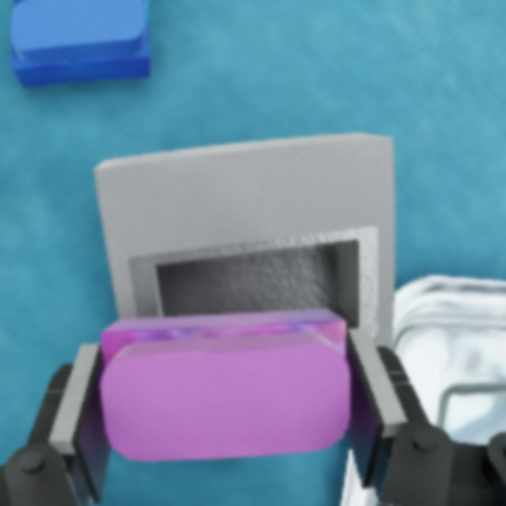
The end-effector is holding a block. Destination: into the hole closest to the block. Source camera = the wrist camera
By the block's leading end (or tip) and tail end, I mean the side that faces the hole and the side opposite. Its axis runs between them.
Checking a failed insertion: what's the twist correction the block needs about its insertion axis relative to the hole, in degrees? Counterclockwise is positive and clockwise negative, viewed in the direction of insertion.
4°

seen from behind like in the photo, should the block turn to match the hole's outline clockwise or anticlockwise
anticlockwise

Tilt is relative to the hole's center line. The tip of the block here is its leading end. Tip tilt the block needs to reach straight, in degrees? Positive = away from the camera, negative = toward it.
-16°

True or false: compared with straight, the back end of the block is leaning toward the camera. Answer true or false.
true

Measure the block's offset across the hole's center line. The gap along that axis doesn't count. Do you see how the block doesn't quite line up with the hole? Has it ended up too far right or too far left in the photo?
It's ended up too far left.

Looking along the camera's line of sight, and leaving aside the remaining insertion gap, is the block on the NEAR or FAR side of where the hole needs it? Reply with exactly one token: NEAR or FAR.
FAR

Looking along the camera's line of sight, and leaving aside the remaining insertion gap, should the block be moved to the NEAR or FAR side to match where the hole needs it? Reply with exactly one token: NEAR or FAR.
NEAR
